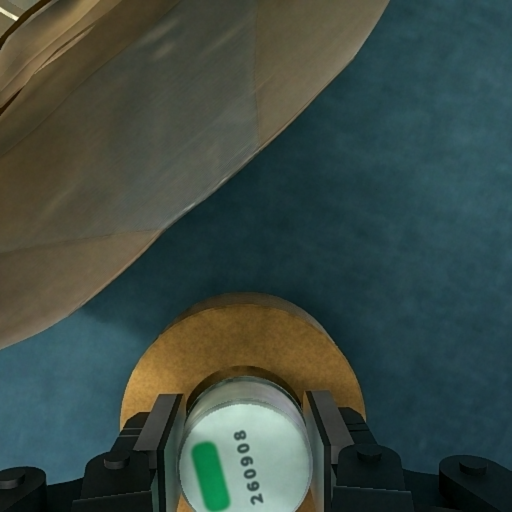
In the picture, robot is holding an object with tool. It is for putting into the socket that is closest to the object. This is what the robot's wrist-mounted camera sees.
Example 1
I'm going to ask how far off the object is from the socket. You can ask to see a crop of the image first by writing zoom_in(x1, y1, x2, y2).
zoom_in(90, 252, 350, 512)
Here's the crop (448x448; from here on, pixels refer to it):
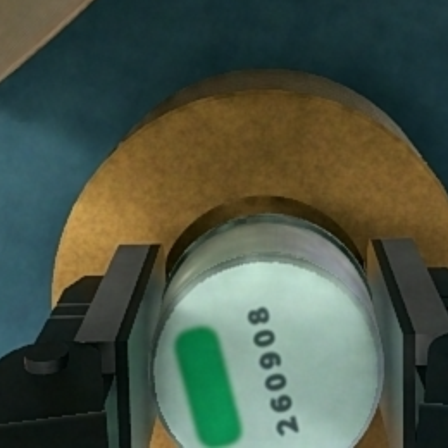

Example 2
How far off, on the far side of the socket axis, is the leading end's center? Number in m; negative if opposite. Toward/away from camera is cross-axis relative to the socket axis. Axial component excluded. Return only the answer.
-0.002

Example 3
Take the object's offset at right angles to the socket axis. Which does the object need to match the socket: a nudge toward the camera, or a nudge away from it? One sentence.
It needs a nudge away from the camera.

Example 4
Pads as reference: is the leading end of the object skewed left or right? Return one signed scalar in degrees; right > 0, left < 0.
0

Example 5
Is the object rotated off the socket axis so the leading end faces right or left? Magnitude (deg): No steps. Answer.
0 degrees

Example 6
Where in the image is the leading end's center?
[267, 319]

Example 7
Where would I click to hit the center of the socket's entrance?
[264, 301]

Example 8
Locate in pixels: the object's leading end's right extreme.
[374, 321]

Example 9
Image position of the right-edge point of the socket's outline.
[371, 304]

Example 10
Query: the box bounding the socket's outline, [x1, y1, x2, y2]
[157, 195, 371, 406]

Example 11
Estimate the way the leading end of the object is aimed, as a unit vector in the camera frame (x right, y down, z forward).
[-0.01, -0.04, 1.00]

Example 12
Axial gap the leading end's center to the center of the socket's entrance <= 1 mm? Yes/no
no

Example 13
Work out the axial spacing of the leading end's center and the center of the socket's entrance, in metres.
0.013 m

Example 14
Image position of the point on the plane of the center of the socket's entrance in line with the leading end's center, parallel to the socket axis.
[268, 290]

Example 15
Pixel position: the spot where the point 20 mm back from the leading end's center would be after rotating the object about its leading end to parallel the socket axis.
[265, 374]

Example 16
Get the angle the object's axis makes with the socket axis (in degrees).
1 degree
